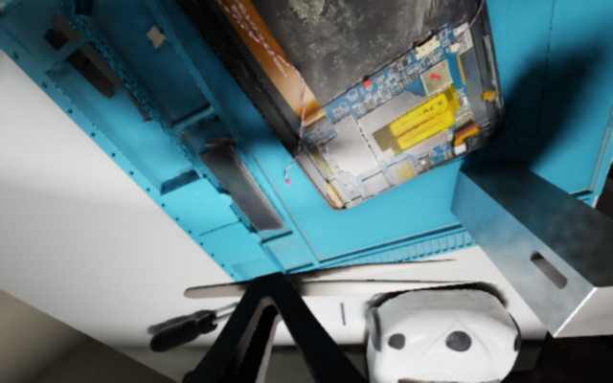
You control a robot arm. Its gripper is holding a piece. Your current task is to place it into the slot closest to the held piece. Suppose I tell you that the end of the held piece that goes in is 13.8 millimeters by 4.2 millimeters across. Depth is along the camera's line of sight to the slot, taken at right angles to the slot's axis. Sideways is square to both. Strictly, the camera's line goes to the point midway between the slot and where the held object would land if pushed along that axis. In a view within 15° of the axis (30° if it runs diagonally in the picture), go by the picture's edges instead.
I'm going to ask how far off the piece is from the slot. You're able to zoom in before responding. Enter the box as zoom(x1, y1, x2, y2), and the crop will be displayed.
zoom(230, 43, 570, 383)
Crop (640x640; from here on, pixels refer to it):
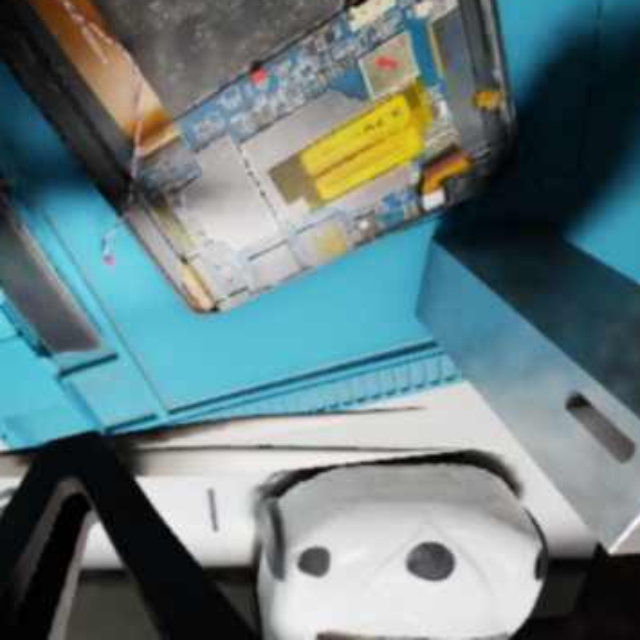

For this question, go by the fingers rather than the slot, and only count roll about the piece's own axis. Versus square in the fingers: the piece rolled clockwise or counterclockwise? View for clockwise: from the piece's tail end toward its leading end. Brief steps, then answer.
Across its leading end, its midline runs from (428, 407) to (464, 449)
Square in the fingers, that would run from (429, 405) to (463, 451)
So it's rolled about 6° counterclockwise
Answer: Counterclockwise

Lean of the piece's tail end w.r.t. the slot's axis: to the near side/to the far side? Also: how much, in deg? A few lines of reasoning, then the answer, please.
If it were straight, the piece would be seen about 65° from end-on
It's seen about 64° from end-on
Its tail end leans 65 - 64 = 1° to the near side, so its leading end points to the far side
Answer: Near side, 1°

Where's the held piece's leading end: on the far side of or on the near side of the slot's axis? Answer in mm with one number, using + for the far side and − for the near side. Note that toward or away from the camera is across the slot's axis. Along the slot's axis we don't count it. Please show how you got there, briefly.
Leading end at (445, 427), slot at (597, 424)
Gap along the axis ≈ 31.3 mm
Pushed straight in, it lands at (591, 414)
Its miss has a component of 0.7 px to the far side
Scale that way ≈ 3.56 px/mm
Offset = 0.7 / 3.56 = 0.2 mm
Answer: 0.2

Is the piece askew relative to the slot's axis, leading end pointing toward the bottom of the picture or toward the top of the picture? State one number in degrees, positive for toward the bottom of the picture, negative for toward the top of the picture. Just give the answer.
0

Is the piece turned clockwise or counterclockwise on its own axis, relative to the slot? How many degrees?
Counterclockwise, 9°

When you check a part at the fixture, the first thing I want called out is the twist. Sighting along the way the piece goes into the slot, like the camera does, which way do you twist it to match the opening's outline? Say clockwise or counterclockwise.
clockwise

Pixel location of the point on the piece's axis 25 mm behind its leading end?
(337, 436)

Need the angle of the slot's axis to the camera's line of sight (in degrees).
54°

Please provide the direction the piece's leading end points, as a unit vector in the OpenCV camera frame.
[0.99, -0.13, -0.09]

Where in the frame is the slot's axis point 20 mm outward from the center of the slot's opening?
(501, 433)

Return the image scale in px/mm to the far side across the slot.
3.6

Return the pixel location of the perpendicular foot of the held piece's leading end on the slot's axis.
(449, 437)

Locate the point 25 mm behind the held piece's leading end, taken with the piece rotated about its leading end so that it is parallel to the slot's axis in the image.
(336, 436)
